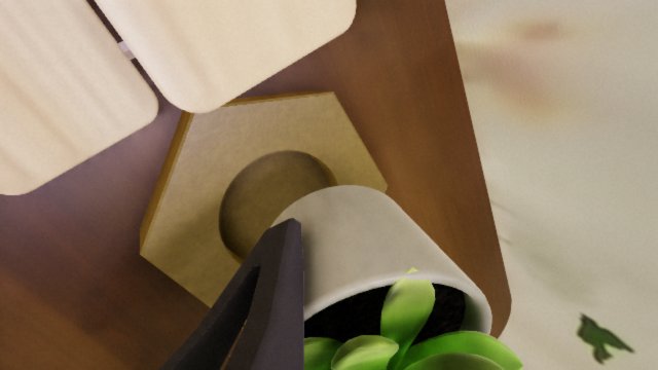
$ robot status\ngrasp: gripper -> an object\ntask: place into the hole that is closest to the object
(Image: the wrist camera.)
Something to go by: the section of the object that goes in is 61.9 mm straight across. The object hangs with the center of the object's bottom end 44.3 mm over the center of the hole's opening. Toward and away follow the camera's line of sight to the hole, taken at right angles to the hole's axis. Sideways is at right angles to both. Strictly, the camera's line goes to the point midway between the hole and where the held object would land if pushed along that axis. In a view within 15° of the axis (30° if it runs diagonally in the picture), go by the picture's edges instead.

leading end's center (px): (336, 244)
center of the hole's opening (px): (285, 214)
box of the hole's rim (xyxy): [219, 150, 341, 273]
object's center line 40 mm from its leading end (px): (366, 330)
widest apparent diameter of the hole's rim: 132 px
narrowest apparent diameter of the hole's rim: 113 px
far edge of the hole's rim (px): (324, 247)
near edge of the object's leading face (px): (289, 203)
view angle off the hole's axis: 29.8°
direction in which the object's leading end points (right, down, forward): [-0.22, -0.51, 0.83]
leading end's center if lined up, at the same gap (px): (326, 250)
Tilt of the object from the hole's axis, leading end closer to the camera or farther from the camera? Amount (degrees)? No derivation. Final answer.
closer, 0.1°
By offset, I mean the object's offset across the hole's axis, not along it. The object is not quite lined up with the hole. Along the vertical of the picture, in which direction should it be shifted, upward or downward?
Downward
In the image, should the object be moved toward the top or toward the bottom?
Bottom
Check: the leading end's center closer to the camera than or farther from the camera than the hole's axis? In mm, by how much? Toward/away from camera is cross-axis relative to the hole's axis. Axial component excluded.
farther, 2.3 mm
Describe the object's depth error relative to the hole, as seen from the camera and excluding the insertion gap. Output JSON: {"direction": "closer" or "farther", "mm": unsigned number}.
{"direction": "farther", "mm": 2.3}
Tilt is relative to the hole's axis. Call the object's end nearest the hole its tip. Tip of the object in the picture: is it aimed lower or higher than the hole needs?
higher
